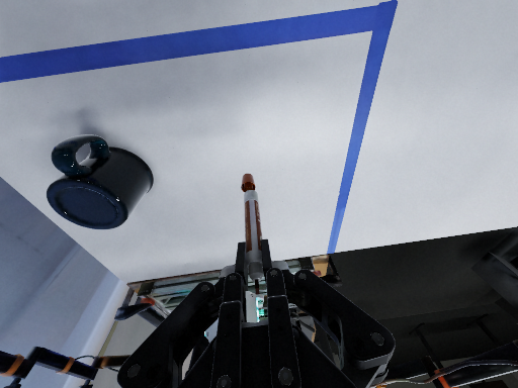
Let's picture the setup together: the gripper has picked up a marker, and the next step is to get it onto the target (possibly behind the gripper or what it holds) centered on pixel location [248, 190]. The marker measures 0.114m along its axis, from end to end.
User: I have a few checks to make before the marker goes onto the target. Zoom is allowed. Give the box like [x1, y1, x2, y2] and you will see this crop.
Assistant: [200, 150, 310, 260]
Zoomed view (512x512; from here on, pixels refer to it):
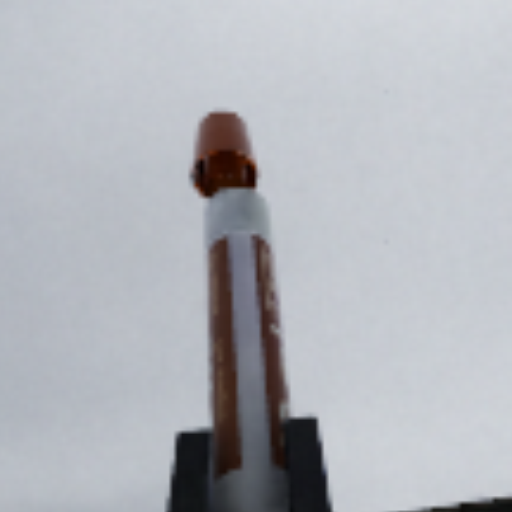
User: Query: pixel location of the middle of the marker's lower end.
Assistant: [236, 212]
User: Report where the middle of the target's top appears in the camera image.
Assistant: [226, 188]
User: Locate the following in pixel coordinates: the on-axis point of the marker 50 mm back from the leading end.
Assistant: [247, 361]
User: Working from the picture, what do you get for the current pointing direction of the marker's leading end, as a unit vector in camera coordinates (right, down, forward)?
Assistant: [-0.08, -0.66, 0.74]
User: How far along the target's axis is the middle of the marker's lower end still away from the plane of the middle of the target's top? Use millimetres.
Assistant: 3.3 mm
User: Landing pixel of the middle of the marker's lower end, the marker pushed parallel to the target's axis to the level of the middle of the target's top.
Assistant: [236, 204]
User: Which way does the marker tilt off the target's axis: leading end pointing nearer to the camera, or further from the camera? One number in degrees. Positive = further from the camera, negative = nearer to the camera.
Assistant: -4
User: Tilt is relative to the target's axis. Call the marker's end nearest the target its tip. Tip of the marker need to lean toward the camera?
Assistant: No
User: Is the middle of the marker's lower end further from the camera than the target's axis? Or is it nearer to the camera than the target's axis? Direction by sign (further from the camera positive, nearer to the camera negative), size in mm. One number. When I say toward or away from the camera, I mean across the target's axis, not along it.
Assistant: 5.5
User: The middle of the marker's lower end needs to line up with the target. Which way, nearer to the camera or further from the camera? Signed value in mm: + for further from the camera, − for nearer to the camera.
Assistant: -5.5
